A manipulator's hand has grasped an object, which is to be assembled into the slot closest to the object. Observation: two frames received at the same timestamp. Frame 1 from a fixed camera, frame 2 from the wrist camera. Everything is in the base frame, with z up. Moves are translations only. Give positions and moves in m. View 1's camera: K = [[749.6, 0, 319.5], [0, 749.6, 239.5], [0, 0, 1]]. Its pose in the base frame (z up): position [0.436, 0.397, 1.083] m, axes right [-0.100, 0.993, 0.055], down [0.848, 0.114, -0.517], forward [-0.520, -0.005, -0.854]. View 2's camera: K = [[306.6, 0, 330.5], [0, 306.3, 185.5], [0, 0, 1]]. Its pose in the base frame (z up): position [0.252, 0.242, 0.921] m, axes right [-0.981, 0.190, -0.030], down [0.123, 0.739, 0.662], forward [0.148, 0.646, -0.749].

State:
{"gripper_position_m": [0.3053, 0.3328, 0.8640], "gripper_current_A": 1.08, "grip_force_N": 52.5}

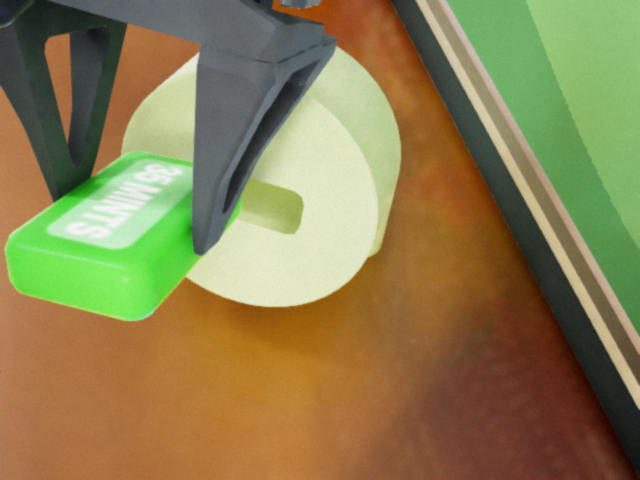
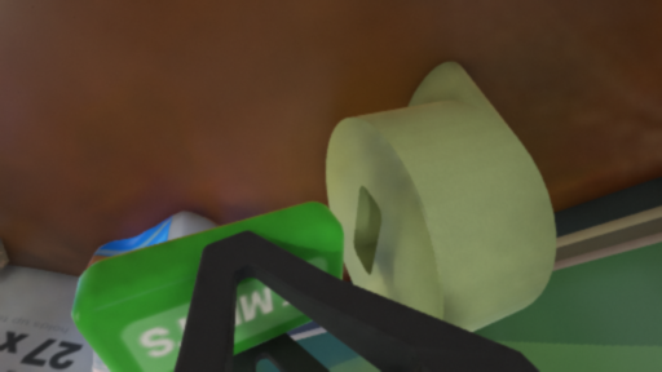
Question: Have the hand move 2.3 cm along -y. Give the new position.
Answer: [0.3053, 0.3098, 0.8640]

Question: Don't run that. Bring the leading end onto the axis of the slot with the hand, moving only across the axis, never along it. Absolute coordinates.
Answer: [0.3156, 0.3473, 0.8477]
